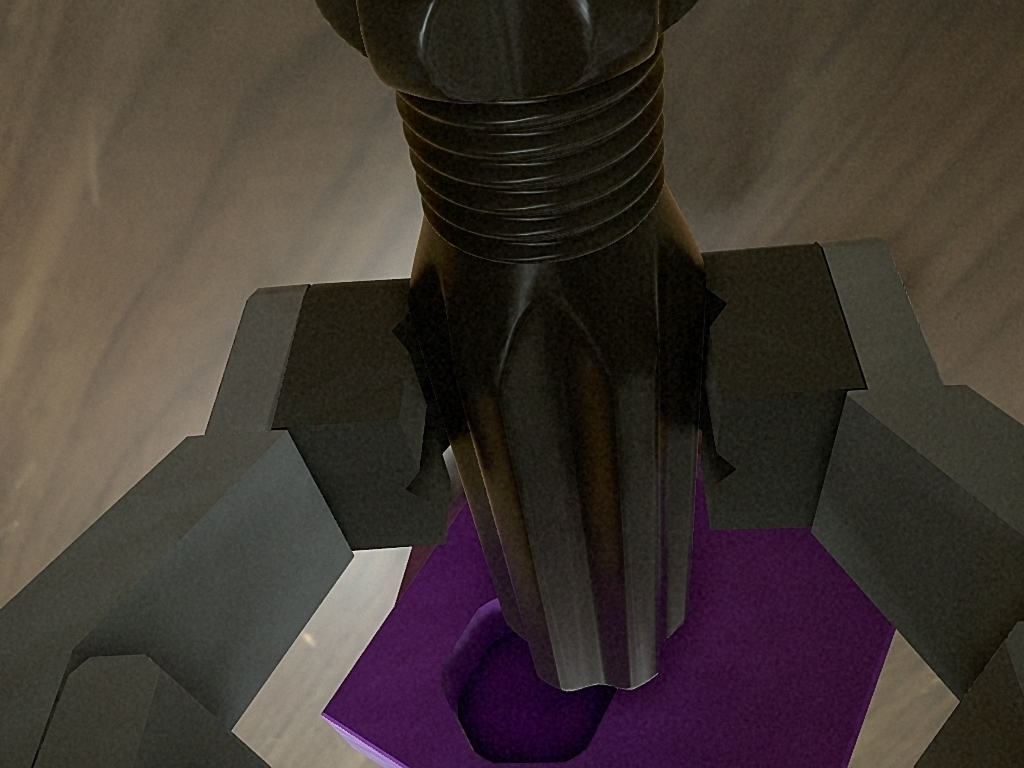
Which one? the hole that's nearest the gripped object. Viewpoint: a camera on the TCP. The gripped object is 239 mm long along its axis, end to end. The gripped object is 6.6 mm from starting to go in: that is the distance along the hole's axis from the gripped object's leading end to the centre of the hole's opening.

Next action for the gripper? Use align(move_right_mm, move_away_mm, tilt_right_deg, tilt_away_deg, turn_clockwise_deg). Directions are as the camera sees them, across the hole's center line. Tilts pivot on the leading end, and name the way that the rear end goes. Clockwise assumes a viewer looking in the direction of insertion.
align(-10.0, -3.0, 0, -3, 0)
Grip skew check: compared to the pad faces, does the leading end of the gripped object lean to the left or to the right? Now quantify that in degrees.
0 degrees
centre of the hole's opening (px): (529, 674)
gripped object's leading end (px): (597, 620)
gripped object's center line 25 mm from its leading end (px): (584, 516)
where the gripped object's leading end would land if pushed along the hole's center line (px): (598, 638)
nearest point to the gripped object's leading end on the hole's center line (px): (524, 657)
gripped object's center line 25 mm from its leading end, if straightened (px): (587, 528)
